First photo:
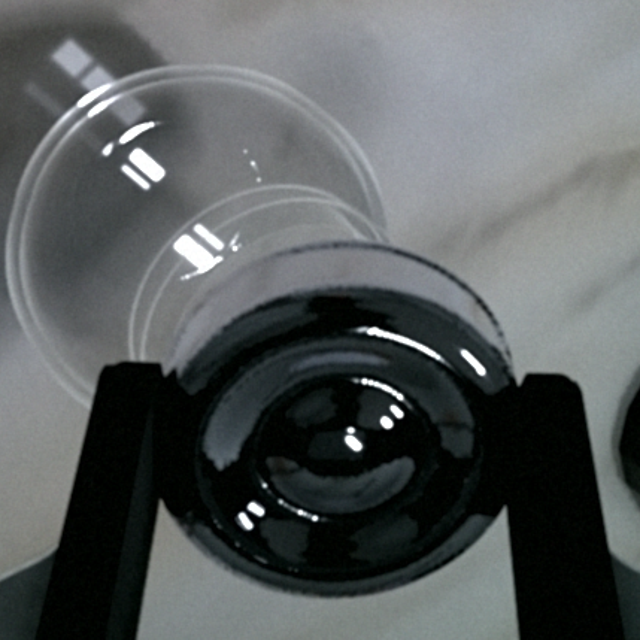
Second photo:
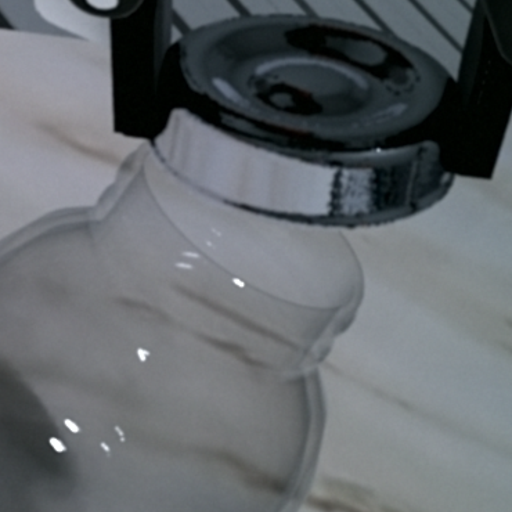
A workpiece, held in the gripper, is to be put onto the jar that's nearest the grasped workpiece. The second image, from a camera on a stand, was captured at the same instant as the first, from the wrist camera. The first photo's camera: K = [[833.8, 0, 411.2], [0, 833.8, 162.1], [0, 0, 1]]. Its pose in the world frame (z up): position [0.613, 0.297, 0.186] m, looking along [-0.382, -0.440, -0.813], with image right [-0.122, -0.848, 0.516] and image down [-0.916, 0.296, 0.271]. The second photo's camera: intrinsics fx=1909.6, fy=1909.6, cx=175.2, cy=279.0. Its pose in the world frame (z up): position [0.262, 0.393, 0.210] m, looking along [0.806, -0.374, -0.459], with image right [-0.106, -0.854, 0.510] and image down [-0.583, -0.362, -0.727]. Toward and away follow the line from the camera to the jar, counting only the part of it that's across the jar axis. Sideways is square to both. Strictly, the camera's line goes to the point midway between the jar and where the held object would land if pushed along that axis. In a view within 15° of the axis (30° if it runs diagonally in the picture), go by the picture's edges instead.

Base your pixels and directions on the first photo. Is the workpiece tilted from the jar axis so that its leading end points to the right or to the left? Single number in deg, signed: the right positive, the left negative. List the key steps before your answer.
Leading end at (340, 396)
10 mm back along its center line: (341, 439)
If it were straight, that would be at (372, 432)
The difference has a component of 27.5 px to the left
At about 7.38 px/mm, that's 27.5 / 7.38 = 3.7 mm
Its tail end leans asin(3.7 / 10) = 22° that way, so its leading end points to the right
Final answer: 22
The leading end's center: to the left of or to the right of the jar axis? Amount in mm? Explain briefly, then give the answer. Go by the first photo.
Leading end at (340, 396), jar at (299, 348)
Gap along the axis ≈ 15.9 mm
Pushed straight on, it lands at (298, 349)
Its miss has a component of 1.2 px to the left
Scale that way ≈ 6.2 px/mm
Offset = 1.2 / 6.2 = 0.2 mm
Final answer: left, 0.2 mm
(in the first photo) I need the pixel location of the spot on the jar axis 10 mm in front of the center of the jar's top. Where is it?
(325, 377)
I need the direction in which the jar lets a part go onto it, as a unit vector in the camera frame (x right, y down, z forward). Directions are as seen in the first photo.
[-0.52, -0.27, 0.81]
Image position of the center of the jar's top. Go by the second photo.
(253, 220)
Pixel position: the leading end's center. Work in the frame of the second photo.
(301, 150)
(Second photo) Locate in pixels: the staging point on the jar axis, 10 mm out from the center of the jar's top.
(284, 177)
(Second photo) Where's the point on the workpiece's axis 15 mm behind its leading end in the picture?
(312, 71)
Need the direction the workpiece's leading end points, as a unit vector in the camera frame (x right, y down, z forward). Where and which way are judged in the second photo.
[-0.09, 0.84, 0.54]
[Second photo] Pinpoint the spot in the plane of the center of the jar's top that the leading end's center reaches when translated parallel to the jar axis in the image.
(252, 220)
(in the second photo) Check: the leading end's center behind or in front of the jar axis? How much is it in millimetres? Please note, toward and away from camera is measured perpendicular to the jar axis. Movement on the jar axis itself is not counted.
in front, 0.1 mm
